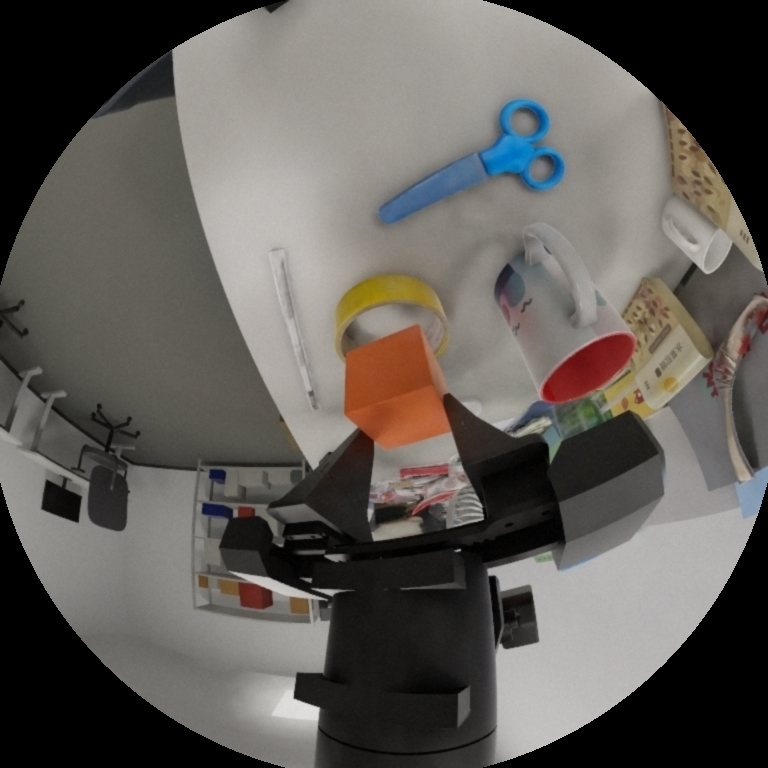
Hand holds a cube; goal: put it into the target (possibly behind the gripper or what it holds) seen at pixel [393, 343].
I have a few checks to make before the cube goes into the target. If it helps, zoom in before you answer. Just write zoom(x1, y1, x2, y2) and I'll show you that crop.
zoom(260, 240, 500, 480)
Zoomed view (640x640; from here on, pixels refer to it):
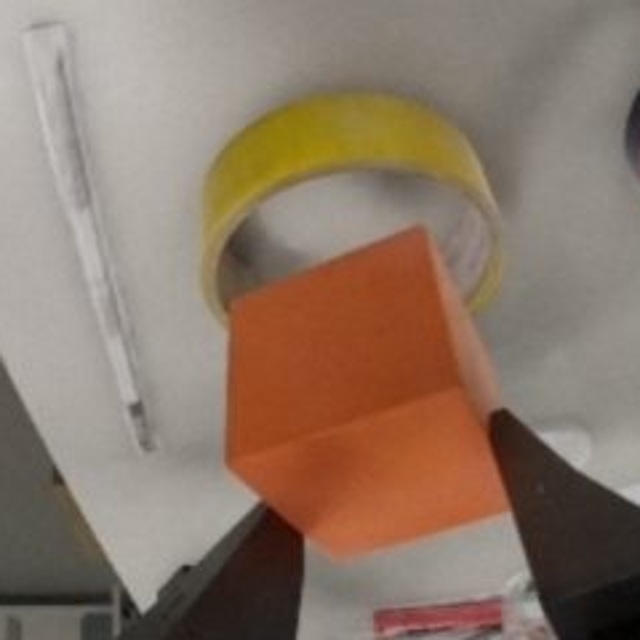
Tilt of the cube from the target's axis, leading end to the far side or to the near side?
Far side
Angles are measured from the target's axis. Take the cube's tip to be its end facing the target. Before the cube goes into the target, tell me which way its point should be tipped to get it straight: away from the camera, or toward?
Toward
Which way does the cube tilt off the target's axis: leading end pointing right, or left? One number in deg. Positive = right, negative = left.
1
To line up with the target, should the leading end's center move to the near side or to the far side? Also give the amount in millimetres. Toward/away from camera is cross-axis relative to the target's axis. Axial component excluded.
Far side, 9 mm
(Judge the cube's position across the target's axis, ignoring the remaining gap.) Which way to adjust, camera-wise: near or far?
Far.
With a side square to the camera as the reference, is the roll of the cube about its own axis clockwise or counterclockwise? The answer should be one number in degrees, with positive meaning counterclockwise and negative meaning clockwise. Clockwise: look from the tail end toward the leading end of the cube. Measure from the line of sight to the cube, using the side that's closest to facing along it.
18
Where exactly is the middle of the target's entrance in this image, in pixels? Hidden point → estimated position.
(356, 276)
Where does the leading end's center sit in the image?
(366, 328)
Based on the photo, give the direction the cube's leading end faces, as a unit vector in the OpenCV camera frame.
[-0.07, -0.77, 0.63]
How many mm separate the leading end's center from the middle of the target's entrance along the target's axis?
27 mm
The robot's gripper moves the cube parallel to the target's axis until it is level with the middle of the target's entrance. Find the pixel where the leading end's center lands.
(353, 253)
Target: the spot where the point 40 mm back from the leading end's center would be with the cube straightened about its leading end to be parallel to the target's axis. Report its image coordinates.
(390, 469)
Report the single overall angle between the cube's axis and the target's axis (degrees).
6°
